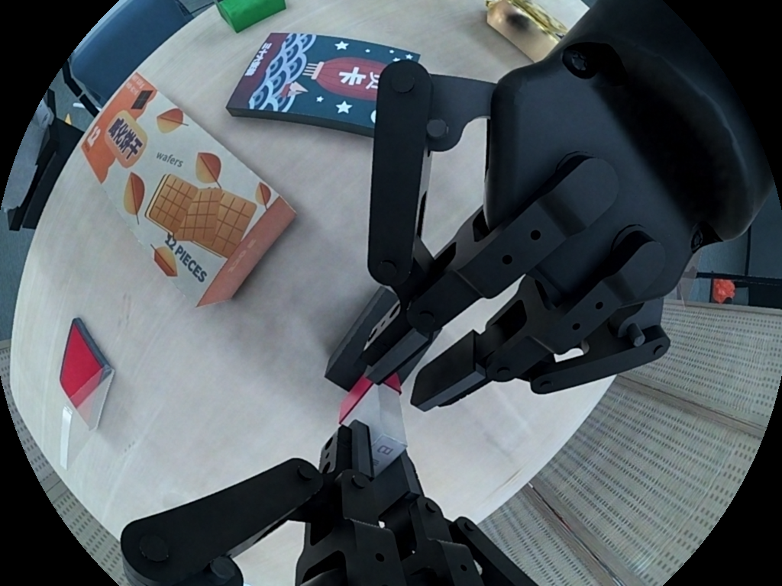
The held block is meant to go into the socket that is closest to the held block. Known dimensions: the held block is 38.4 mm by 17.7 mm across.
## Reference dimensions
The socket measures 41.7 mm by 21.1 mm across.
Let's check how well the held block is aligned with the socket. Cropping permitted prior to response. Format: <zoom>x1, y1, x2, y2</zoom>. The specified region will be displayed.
<zoom>270, 250, 490, 470</zoom>
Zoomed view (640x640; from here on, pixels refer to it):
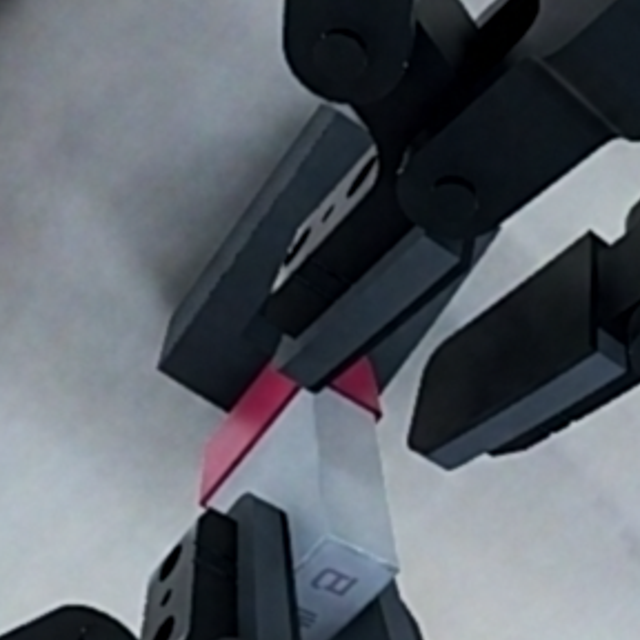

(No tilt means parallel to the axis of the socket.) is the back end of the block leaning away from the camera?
yes

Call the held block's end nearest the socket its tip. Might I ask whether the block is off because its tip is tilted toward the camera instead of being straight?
Yes

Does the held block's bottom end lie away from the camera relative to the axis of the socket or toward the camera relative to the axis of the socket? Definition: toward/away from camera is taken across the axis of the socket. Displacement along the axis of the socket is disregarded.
Away

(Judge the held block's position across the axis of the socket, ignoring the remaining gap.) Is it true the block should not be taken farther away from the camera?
Yes

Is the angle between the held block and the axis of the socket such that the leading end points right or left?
Right

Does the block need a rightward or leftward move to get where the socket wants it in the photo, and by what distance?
Rightward, 16.4 mm
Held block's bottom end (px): (285, 405)
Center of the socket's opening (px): (333, 285)
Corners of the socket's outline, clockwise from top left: (350, 179), (428, 233), (318, 385), (238, 335)
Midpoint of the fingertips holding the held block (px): (285, 590)
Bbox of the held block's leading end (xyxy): [203, 319, 371, 482]
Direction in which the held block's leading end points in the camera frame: [-0.10, -0.18, 0.98]
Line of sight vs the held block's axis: 30.7°
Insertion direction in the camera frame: [-0.13, -0.07, 0.99]
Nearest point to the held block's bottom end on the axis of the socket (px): (336, 292)
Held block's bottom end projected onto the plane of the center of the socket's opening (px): (284, 396)
